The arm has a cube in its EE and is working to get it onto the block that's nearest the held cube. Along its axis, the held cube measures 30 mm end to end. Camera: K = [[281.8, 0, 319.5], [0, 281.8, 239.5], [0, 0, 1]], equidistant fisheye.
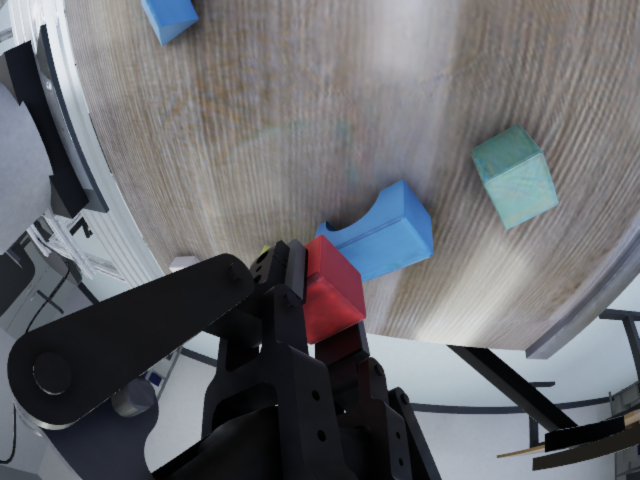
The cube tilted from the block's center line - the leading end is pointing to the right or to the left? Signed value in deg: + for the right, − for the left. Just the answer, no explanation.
-9

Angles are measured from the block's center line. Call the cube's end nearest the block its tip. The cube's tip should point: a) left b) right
b

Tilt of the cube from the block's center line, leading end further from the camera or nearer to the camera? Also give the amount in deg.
Further, 15 degrees

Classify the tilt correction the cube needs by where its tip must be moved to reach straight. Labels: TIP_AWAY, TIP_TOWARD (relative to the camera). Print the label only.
TIP_TOWARD

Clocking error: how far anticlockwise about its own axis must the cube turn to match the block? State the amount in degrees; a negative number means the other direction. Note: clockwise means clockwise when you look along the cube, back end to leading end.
1

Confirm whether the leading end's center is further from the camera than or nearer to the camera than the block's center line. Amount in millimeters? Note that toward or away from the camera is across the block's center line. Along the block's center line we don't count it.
Nearer, 1.9 mm

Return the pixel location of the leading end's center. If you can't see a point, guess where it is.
[317, 269]

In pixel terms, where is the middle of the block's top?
[367, 260]

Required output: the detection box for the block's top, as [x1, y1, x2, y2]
[306, 216, 434, 291]

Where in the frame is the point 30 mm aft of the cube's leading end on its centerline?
[314, 315]

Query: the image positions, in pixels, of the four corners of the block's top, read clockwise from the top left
[306, 261], [403, 216], [434, 257], [341, 291]

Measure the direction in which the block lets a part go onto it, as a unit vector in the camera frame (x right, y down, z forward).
[0.22, -0.69, 0.69]

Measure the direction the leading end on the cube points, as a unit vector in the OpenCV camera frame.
[0.04, -0.51, 0.86]

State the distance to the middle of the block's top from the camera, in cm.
14.3 cm

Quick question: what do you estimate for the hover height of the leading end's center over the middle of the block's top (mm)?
14.2 mm

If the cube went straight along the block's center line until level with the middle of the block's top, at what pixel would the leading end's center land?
[324, 248]

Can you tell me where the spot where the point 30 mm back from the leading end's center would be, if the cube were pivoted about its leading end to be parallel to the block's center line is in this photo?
[301, 324]
